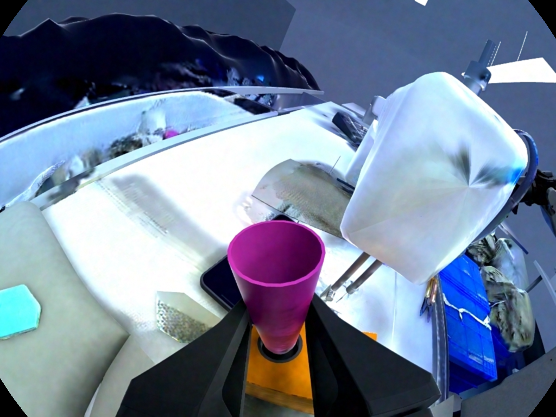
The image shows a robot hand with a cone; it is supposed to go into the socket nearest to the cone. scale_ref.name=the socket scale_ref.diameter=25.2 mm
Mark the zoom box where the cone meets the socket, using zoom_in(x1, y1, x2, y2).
zoom_in(210, 240, 360, 390)
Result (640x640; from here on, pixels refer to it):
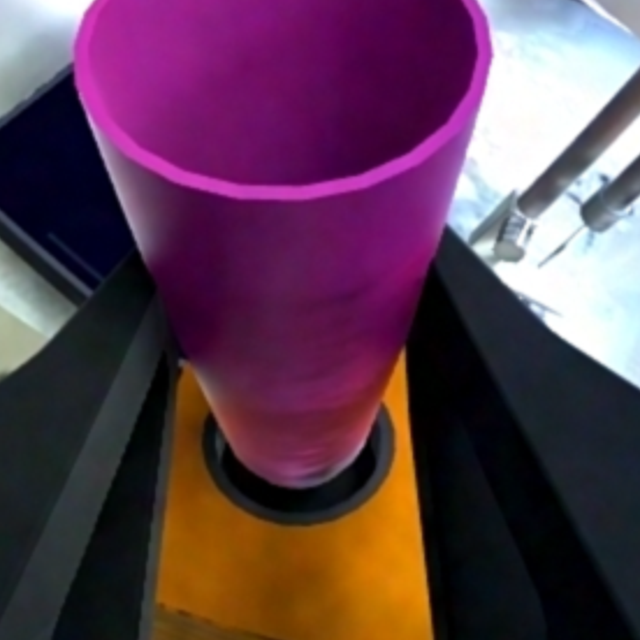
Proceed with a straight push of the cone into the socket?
Yes. It's lined up and straight, so slide it straight in.
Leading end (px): (297, 439)
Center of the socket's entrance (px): (298, 439)
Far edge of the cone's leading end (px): (298, 389)
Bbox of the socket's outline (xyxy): [215, 370, 381, 513]
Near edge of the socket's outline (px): (296, 513)
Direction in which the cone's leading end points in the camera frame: [0.02, 0.85, 0.53]
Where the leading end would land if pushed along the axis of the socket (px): (297, 442)
